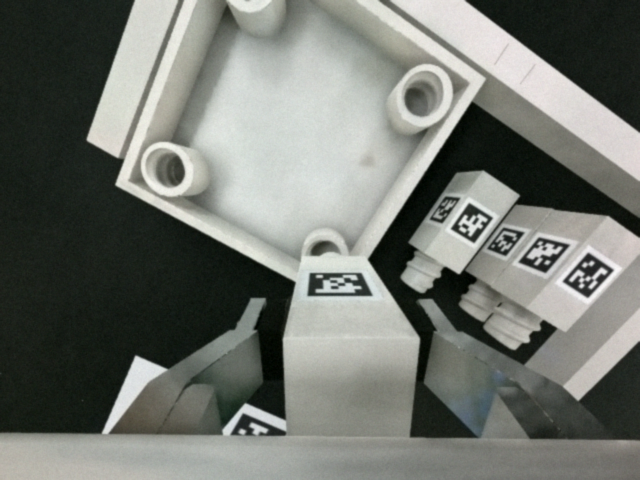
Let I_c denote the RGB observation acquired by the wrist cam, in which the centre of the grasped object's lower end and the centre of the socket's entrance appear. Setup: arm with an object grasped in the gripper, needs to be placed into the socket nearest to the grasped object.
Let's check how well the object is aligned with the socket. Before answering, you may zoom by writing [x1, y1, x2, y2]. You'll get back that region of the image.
[230, 220, 410, 400]
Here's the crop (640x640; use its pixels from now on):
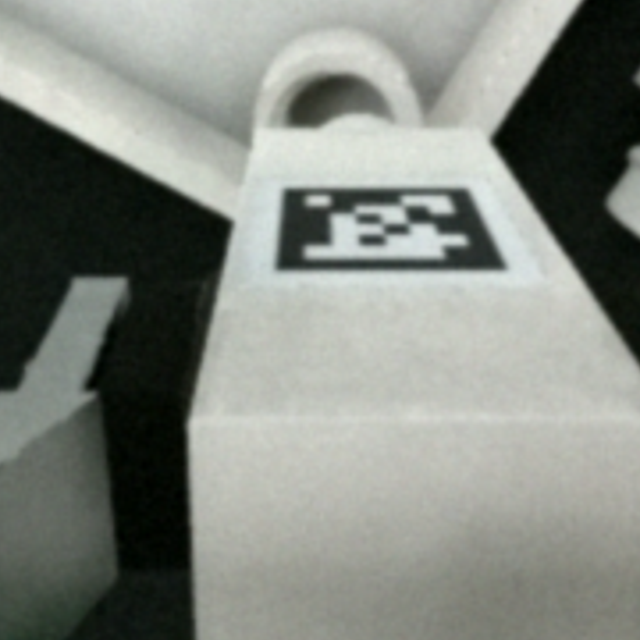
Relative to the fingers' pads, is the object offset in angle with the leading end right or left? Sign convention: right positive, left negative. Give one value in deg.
-1
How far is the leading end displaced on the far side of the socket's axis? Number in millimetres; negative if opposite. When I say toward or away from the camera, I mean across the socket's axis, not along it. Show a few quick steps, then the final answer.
Leading end at (358,170), socket at (333,131)
Gap along the axis ≈ 18.8 mm
Pushed straight in, it lands at (353,136)
Its miss has a component of 6.6 px away from the camera
Scale that way ≈ 5.12 px/mm
Offset = 6.6 / 5.12 = 1.3 mm
=> 1.3
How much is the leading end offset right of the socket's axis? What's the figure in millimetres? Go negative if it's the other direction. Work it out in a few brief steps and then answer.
Leading end at (358,170), socket at (333,131)
Gap along the axis ≈ 18.8 mm
Pushed straight in, it lands at (353,136)
Its miss has a component of 19.5 px right
Scale that way ≈ 5.35 px/mm
Offset = 19.5 / 5.35 = 3.6 mm
=> 3.6
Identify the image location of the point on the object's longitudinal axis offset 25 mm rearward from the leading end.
(367,232)
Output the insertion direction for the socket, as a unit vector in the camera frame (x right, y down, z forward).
[0.00, -0.23, 0.97]
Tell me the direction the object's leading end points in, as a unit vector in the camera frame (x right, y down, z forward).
[-0.01, -0.22, 0.98]
